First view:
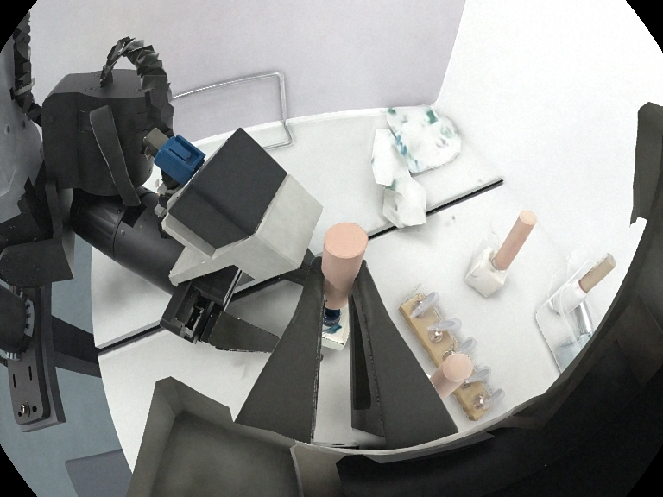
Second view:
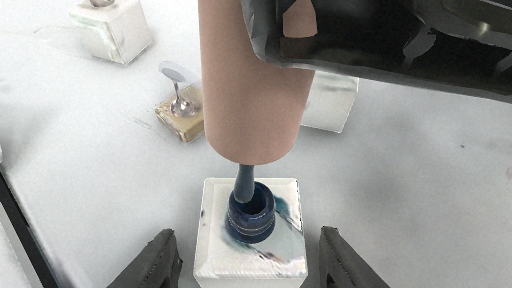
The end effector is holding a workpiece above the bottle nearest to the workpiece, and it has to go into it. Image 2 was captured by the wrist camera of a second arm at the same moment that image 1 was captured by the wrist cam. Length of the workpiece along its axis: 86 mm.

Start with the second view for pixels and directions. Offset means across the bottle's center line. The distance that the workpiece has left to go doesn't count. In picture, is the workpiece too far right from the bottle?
No
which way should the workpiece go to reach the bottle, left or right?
right
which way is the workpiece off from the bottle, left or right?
left
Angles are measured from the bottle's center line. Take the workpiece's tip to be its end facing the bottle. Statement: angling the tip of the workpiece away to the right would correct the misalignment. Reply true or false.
true
